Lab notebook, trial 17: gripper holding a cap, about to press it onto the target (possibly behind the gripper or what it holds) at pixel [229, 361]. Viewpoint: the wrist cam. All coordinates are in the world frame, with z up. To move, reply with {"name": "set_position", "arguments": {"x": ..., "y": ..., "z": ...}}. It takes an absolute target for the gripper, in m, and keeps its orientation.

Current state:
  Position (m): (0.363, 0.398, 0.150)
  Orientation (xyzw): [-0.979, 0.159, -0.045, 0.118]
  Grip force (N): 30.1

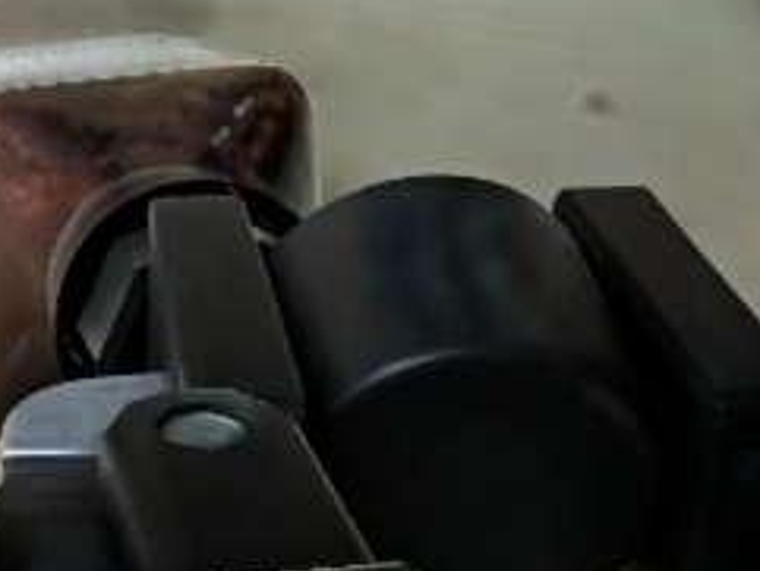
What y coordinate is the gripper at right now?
0.398

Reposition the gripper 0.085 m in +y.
{"name": "set_position", "arguments": {"x": 0.363, "y": 0.483, "z": 0.150}}

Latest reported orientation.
[-0.979, 0.159, -0.045, 0.118]
